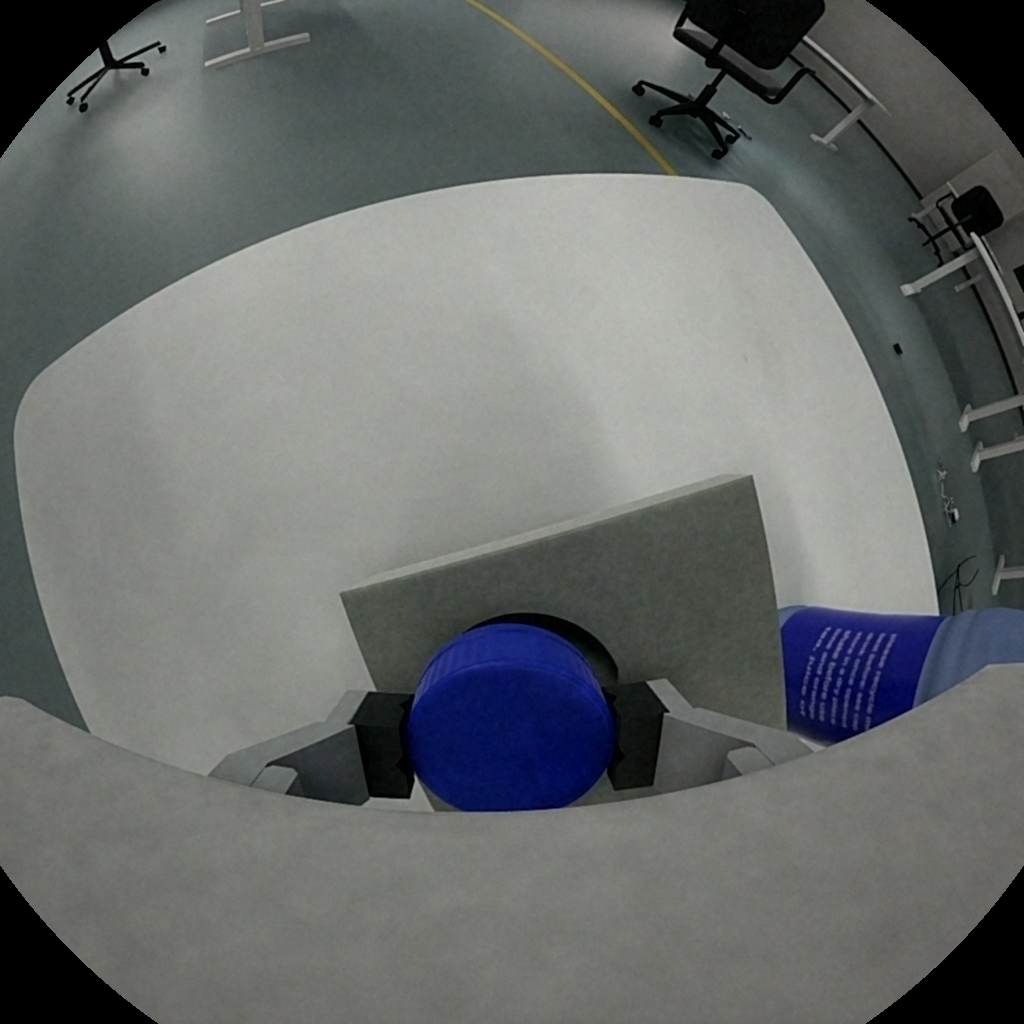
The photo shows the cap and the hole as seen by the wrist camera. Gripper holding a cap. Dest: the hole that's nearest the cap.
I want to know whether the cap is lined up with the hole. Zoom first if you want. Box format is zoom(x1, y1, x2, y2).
zoom(370, 490, 730, 850)
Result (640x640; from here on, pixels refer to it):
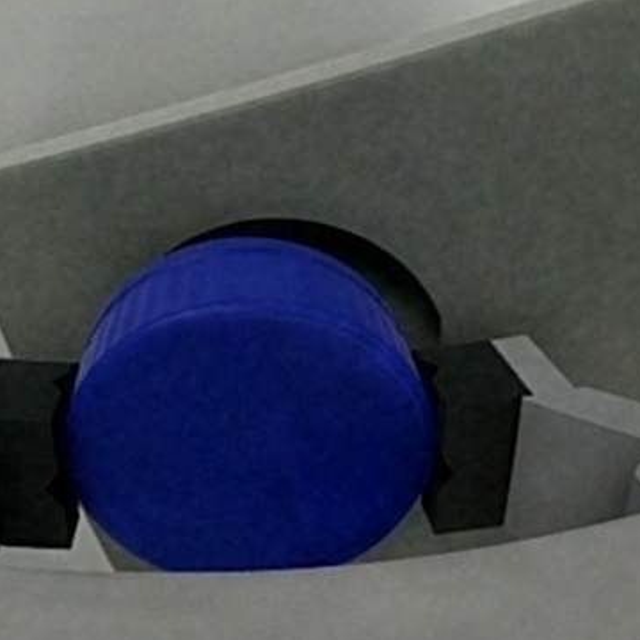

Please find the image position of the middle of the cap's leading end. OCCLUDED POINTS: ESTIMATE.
(245, 384)

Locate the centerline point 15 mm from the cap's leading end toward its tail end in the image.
(248, 451)

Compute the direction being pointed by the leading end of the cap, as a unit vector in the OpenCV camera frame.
[-0.03, -0.08, 1.00]

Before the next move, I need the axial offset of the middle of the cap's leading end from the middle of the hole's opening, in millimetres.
6.2 mm

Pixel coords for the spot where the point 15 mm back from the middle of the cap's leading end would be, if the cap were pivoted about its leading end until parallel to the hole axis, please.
(228, 451)

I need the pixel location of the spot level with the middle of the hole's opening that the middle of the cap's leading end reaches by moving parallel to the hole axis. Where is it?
(251, 360)

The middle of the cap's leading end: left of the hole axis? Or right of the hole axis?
Left

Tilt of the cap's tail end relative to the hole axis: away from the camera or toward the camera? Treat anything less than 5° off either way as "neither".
neither

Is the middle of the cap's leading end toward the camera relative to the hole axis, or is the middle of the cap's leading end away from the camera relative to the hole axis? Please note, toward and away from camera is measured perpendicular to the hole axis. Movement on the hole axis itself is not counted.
Toward

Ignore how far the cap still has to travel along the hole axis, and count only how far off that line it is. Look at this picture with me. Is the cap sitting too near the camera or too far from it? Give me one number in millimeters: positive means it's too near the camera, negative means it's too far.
+1.2 mm

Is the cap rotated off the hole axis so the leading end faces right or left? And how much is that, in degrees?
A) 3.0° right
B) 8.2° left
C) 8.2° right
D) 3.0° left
B

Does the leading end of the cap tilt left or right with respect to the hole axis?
Left
